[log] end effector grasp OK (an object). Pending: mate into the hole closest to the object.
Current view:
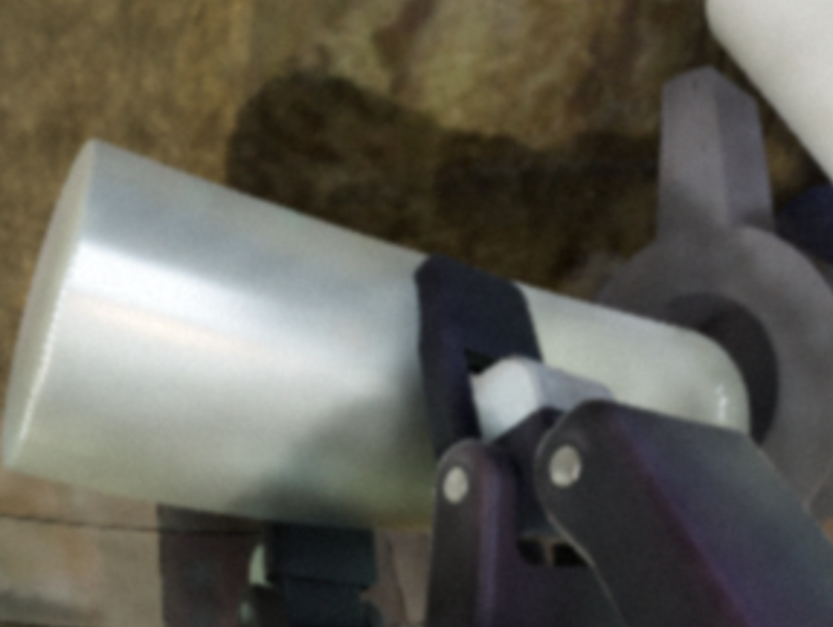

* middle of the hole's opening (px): (688, 391)
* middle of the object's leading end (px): (663, 427)
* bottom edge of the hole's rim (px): (671, 490)
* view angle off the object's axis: 36°
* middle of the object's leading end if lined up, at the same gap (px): (680, 389)

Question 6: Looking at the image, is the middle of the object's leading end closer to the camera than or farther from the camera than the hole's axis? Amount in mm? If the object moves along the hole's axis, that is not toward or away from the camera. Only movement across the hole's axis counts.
farther, 3.5 mm

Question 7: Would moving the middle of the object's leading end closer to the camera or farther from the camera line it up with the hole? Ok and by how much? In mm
closer, 3.5 mm
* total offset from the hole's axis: 11.1 mm
